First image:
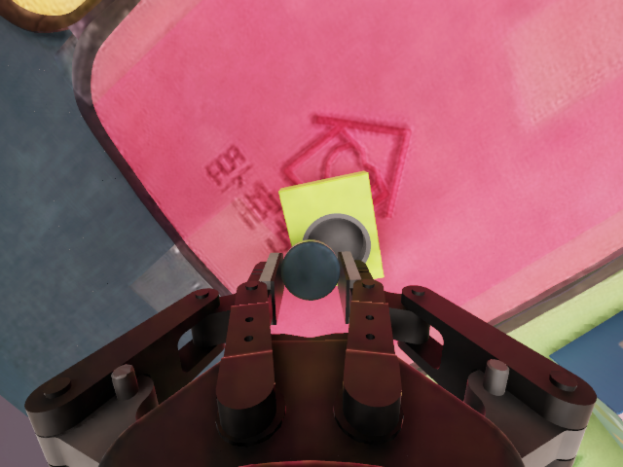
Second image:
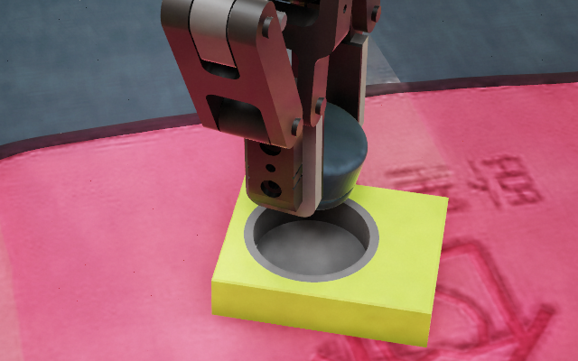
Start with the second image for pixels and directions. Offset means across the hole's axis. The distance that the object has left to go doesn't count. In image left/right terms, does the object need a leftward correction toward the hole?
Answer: No

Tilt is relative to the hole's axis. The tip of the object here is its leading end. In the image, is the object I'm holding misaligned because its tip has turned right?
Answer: No

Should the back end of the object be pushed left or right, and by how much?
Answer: Left, 14.4°

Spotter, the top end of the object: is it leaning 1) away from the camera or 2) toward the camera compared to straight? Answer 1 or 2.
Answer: 2

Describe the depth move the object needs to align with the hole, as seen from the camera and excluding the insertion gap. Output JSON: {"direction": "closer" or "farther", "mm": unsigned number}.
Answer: {"direction": "closer", "mm": 17}
